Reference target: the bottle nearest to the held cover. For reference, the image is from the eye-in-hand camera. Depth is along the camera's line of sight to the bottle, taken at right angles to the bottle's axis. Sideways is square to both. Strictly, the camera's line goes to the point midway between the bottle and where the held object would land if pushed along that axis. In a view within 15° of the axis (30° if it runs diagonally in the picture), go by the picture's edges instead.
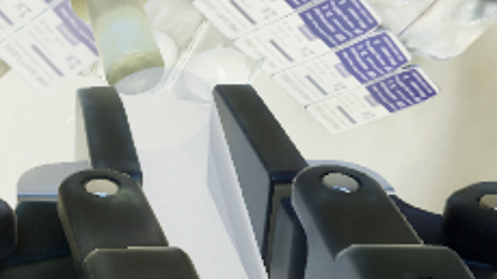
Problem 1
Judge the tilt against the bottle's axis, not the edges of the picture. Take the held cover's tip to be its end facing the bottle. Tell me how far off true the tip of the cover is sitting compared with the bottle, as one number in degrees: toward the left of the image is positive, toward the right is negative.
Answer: -3°

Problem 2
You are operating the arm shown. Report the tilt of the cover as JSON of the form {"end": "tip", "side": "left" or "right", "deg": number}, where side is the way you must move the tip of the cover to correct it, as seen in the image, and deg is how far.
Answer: {"end": "tip", "side": "left", "deg": 3}
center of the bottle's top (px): (136, 75)
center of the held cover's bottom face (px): (156, 109)
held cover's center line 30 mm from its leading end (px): (186, 233)
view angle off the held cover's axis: 44 degrees
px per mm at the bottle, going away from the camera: 3.7
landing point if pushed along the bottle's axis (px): (142, 66)
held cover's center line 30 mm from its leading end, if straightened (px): (196, 231)
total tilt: 3 degrees
